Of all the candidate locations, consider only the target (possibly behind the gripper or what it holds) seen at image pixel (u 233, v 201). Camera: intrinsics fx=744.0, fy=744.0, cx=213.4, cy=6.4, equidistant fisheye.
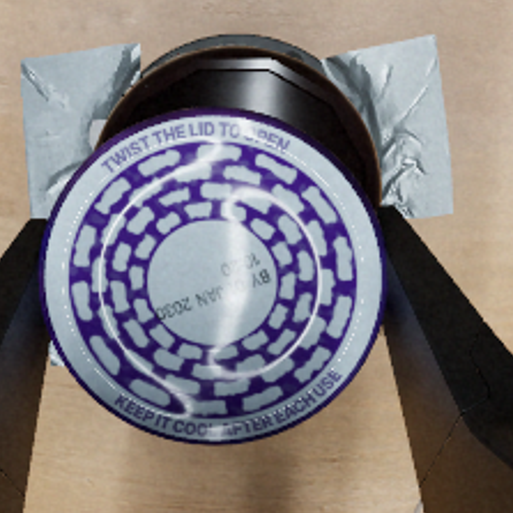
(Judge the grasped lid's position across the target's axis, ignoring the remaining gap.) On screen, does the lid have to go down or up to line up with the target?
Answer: Up
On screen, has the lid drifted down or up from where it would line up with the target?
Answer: Down
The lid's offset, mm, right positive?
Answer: -3.7 mm
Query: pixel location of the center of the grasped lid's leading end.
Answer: (213, 275)
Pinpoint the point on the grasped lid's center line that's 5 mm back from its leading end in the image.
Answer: (212, 280)
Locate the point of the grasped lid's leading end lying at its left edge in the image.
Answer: (45, 270)
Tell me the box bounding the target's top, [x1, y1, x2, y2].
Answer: [90, 58, 376, 340]
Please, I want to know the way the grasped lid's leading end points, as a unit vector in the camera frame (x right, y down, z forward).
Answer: [0.03, 0.19, 0.98]
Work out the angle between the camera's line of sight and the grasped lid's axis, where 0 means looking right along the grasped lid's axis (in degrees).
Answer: 10
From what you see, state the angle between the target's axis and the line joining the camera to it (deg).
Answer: 5
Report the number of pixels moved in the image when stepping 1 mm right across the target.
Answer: 4.9
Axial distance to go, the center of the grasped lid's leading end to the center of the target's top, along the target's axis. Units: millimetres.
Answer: Can't tell exactly from nearly end-on: about 0 to 10 mm. A side view would settle it.
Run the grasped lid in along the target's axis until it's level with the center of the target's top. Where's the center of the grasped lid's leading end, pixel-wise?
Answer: (214, 269)
